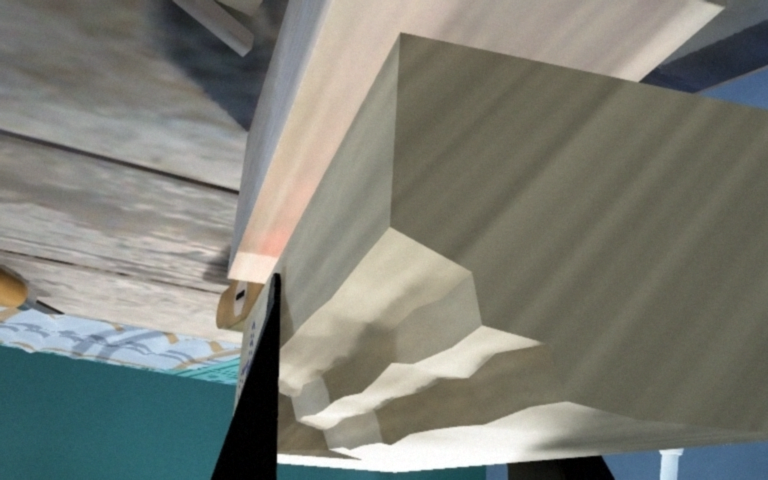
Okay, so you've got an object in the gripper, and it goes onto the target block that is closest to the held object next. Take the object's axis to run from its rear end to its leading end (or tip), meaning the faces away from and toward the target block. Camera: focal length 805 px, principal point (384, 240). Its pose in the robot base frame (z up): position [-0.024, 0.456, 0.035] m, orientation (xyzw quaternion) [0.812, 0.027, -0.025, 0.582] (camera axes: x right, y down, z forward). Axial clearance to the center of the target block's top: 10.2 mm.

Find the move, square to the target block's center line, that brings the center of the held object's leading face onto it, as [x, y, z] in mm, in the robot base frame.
[-3.8, -5.0, 0.0]
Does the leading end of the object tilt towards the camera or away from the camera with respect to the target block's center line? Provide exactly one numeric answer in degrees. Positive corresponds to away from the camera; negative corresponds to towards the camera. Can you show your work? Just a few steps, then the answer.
If it were straight, the object would be seen about 73° from end-on
It's seen about 73° from end-on
Its rear end leans 73 - 73 = 0°
So: 0
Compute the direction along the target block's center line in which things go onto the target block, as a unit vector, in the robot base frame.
[0.00, 0.00, -1.00]
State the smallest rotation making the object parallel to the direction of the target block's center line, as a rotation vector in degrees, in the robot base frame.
[0, 0, 0]
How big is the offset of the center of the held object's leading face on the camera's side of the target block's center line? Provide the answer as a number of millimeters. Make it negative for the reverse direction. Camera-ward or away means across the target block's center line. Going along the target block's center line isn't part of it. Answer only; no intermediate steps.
+5.0
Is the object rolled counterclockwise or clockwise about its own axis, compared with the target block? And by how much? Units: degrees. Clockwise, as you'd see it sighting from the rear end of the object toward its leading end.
0°
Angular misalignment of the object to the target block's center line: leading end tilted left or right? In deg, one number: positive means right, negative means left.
0
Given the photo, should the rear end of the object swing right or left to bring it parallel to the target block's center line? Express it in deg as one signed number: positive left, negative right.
0
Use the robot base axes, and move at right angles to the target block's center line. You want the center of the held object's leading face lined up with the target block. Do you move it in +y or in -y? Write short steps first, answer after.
Move right ≈ -3.8 mm, along [1.00, 0.00, 0.00]
Move away from the camera ≈ 5.0 mm, along [0.00, -1.00, 0.00]
y: -3.8 × 0.0 + 5.0 × -1.0 = -5.0 mm
So: -y
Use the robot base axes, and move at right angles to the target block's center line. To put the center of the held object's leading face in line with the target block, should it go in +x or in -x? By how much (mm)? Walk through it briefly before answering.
Move right ≈ -3.8 mm, along [1.00, 0.00, 0.00]
Move away from the camera ≈ 5.0 mm, along [0.00, -1.00, 0.00]
x: -3.8 × 1.0 + 5.0 × 0.0 = -3.8 mm
So: 3.8 mm -x
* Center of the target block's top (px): (377, 198)
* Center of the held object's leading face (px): (401, 260)
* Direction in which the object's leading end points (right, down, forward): [0.06, -0.95, 0.32]
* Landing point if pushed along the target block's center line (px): (406, 187)
